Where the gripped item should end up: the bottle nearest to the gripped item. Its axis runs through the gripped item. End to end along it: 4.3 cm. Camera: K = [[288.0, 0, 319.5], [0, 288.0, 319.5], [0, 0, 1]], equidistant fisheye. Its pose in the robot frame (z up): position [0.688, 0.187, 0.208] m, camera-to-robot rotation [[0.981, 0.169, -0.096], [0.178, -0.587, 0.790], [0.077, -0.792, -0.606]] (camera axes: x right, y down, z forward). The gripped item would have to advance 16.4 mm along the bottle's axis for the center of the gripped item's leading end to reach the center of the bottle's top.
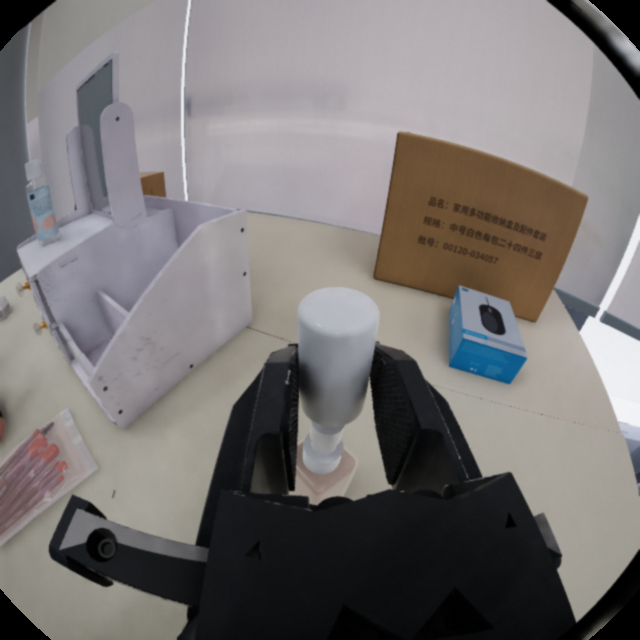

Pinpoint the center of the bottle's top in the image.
[328, 419]
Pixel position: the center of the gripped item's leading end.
[332, 400]
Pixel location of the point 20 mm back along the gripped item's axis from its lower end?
[335, 363]
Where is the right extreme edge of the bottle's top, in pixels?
[345, 422]
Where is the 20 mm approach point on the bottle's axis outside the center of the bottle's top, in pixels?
[333, 390]
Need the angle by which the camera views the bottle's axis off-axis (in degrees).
33
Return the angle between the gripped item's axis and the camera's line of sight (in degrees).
38
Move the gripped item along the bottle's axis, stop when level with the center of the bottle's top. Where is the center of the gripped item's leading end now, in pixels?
[327, 423]
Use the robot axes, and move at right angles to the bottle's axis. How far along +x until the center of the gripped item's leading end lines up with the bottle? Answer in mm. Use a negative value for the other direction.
-0.1
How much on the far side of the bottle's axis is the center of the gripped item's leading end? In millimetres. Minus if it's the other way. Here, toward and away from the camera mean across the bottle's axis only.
-2.1
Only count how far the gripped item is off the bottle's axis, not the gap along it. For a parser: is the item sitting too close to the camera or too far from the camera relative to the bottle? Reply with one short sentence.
It is too close to the camera.
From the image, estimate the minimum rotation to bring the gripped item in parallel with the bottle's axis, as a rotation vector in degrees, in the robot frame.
[0, 4, 0]
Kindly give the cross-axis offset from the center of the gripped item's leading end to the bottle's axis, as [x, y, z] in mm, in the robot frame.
[-0.1, 2.1, 0.0]
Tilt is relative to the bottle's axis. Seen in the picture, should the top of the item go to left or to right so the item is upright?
right
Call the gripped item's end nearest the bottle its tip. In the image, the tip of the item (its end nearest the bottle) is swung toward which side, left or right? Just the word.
right
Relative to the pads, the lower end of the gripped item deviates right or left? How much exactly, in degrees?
1 degree right
